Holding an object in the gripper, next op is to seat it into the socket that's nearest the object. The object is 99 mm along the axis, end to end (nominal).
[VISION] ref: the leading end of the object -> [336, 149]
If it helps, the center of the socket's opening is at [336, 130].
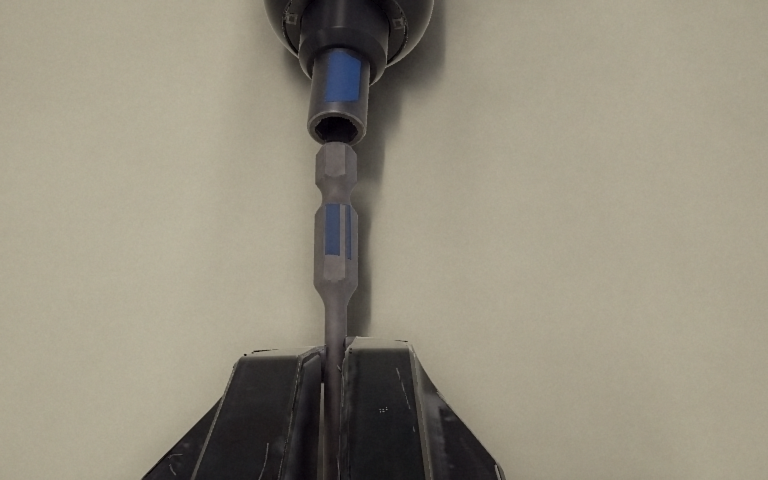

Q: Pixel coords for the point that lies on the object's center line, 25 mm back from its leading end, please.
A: [335, 283]

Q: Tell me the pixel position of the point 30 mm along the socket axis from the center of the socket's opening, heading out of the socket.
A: [323, 284]

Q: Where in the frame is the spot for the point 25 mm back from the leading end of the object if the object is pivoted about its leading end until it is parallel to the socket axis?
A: [325, 276]

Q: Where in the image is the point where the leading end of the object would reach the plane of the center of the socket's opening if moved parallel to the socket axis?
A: [337, 137]

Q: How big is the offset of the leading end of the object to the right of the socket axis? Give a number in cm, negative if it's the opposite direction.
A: 0.0

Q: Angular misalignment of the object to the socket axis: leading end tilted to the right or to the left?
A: left

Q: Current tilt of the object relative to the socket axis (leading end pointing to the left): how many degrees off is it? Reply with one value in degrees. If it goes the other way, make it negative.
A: 4

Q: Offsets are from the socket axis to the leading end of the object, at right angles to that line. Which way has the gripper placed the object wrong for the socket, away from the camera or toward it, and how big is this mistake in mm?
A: Away from the camera, 2 mm.

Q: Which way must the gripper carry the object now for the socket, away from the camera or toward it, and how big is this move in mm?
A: Toward the camera, 2 mm.

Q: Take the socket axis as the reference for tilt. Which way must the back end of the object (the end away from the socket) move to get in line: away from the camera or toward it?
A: Toward it

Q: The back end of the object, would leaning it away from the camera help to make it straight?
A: No
